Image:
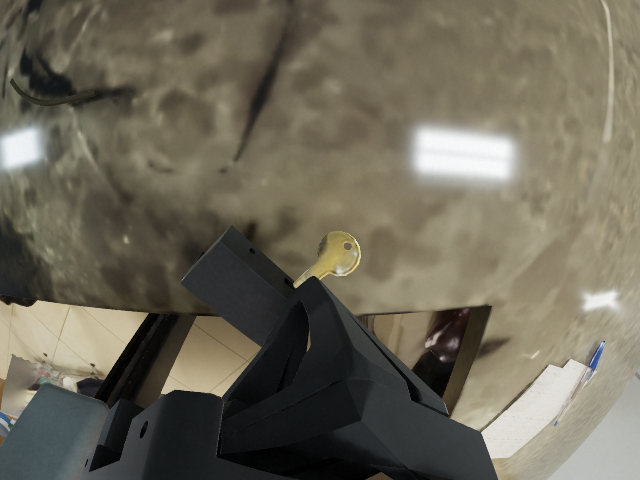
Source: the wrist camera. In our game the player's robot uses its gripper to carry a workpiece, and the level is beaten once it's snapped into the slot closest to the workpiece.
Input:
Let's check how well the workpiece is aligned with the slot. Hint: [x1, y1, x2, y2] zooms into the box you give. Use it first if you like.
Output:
[260, 210, 380, 330]
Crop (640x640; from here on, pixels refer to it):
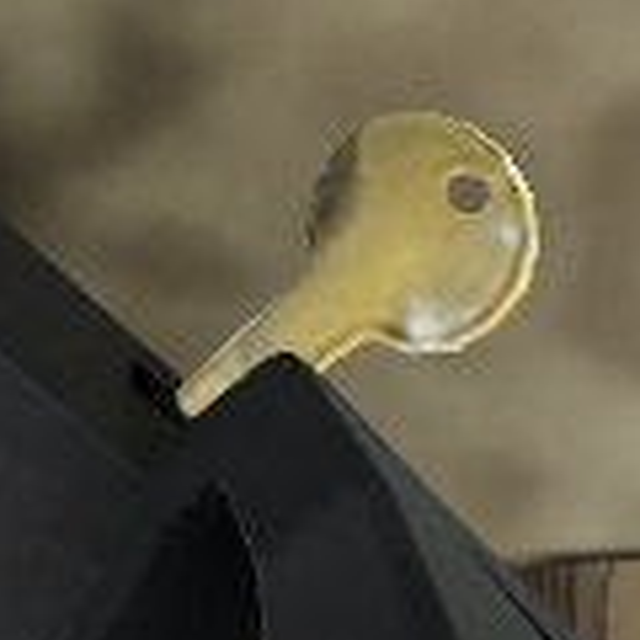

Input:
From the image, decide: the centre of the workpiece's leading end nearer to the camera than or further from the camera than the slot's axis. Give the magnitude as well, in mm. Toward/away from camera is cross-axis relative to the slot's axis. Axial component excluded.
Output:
5.2 mm nearer

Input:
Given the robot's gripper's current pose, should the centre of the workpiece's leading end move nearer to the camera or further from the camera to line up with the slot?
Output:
Further

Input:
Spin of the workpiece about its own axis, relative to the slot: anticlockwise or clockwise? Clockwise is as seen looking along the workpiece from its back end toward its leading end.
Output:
Clockwise

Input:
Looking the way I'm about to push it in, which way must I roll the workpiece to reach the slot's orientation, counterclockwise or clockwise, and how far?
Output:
Counterclockwise, 19°.

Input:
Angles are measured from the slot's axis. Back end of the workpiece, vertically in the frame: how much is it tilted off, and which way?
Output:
6°, up

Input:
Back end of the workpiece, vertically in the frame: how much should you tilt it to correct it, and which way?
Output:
6°, down

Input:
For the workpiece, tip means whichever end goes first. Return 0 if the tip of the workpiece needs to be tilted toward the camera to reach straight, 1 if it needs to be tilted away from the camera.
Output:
1

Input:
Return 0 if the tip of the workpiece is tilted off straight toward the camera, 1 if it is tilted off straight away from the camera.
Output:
0

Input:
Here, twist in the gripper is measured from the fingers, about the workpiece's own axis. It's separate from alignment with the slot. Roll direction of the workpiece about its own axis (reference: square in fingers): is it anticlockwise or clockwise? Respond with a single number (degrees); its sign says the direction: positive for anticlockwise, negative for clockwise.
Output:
-26

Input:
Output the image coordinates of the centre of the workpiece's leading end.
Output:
(198, 425)

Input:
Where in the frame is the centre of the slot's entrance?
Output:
(191, 423)

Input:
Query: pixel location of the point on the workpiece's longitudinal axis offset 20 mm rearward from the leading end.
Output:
(370, 275)

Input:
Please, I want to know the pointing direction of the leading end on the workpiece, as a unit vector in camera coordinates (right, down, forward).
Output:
[-0.71, 0.65, 0.27]

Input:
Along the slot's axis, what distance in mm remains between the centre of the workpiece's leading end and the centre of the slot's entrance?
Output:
4.0 mm

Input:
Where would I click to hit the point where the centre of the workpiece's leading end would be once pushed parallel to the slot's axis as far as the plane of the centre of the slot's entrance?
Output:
(166, 446)

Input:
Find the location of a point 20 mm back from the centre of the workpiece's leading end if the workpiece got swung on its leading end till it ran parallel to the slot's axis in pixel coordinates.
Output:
(373, 304)
